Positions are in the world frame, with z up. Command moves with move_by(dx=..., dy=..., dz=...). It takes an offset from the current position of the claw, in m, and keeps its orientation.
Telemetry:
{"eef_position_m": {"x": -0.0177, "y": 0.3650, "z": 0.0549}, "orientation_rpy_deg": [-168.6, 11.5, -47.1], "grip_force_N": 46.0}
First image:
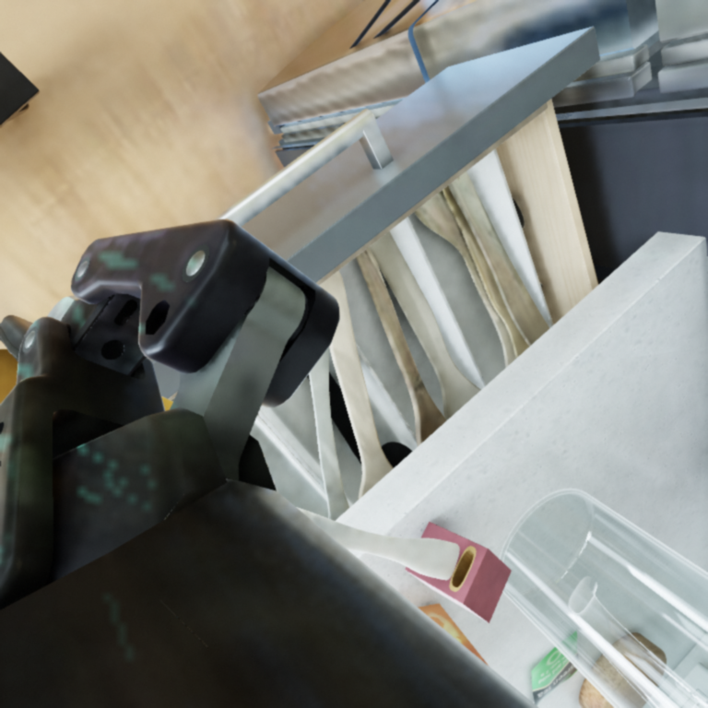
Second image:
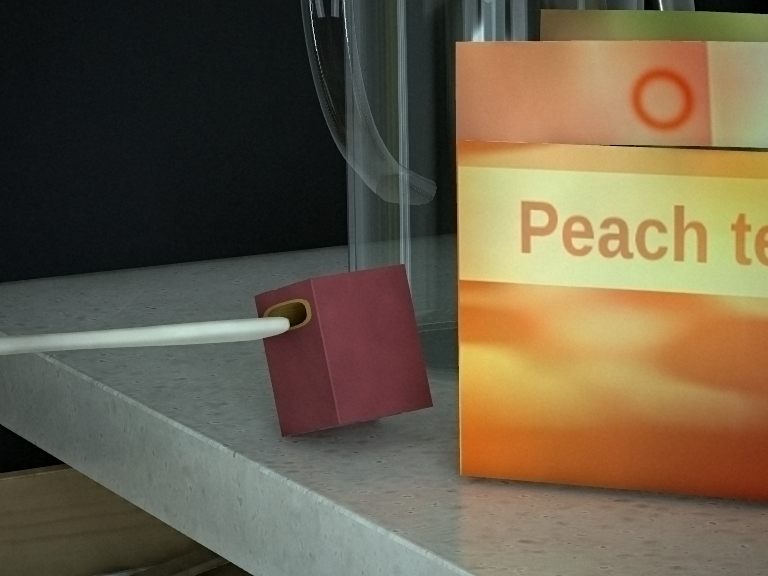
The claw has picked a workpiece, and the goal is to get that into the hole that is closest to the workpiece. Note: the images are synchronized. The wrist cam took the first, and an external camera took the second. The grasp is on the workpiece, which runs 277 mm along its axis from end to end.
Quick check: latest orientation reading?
[-168.6, 11.5, -47.1]
